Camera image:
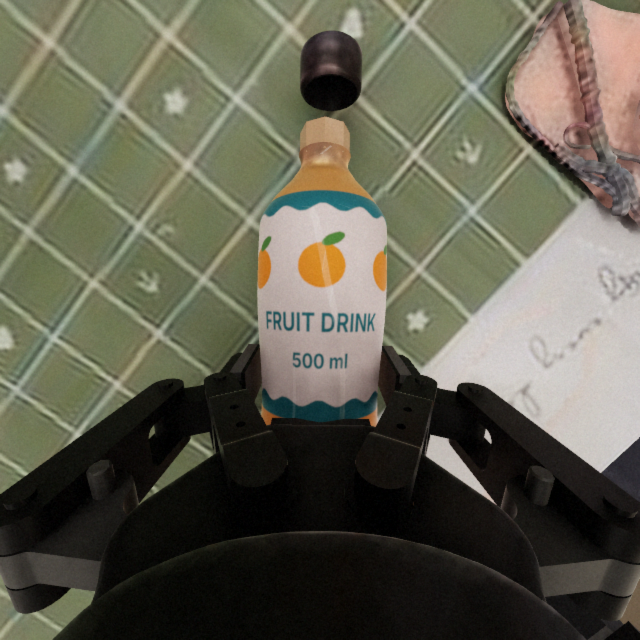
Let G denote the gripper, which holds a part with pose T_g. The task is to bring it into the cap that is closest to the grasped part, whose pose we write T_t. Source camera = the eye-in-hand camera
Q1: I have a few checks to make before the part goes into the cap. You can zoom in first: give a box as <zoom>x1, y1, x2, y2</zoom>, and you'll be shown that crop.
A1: <zoom>190, 30, 450, 290</zoom>
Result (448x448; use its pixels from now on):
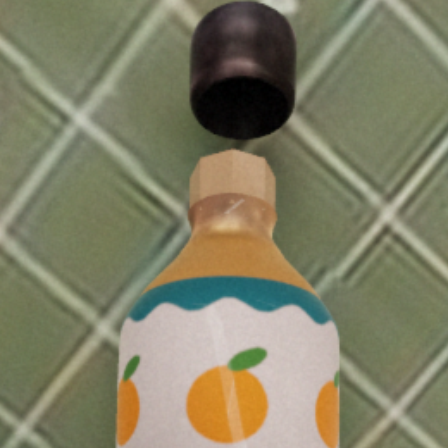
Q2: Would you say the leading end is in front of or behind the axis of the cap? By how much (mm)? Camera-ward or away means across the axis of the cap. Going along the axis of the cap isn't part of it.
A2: behind, 0.8 mm
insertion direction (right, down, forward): [0.02, -0.99, -0.14]
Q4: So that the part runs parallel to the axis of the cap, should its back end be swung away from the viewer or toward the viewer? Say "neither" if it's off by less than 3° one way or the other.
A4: away
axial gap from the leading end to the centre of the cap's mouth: 17.2 mm
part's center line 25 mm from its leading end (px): (230, 265)
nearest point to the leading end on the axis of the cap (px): (241, 176)
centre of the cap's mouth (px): (242, 111)
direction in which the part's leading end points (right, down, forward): [0.02, -1.00, -0.04]
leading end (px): (232, 177)
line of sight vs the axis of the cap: 59°
